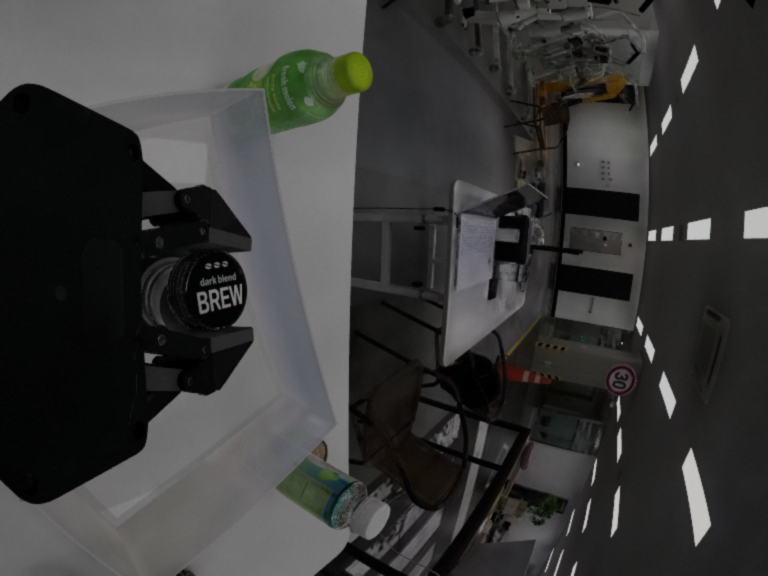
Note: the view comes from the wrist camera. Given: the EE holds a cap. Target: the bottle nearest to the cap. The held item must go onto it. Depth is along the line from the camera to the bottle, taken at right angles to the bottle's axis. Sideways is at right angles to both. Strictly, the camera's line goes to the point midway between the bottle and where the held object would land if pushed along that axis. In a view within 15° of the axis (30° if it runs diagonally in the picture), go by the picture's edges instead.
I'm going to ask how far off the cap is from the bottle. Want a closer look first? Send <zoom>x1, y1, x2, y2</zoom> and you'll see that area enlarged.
<zoom>80, 240, 240, 400</zoom>
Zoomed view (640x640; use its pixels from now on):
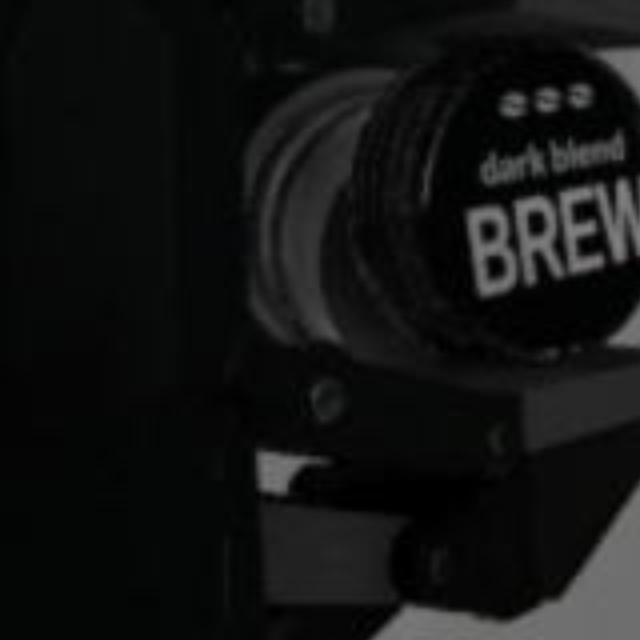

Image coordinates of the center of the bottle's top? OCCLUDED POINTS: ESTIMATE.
(438, 256)

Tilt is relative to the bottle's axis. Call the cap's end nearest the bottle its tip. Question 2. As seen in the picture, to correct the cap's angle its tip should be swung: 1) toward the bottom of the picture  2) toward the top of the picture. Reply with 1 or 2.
2

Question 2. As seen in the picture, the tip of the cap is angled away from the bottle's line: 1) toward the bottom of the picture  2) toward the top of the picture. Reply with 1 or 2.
1

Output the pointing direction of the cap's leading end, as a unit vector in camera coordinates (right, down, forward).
[-0.89, 0.02, 0.46]

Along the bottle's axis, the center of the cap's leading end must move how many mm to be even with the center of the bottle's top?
7 mm

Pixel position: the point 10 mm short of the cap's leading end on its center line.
(517, 200)

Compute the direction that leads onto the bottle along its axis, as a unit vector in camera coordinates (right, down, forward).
[-0.82, -0.14, 0.55]

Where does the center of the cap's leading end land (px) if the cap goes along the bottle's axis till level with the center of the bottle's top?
(451, 193)

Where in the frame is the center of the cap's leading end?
(474, 202)

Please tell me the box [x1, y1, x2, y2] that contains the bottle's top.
[320, 125, 549, 383]

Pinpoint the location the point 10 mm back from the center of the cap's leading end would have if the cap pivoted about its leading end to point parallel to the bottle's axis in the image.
(509, 214)

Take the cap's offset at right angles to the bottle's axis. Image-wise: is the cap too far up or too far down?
Too far up

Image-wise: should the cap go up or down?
Down

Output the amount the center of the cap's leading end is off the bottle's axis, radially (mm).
8 mm
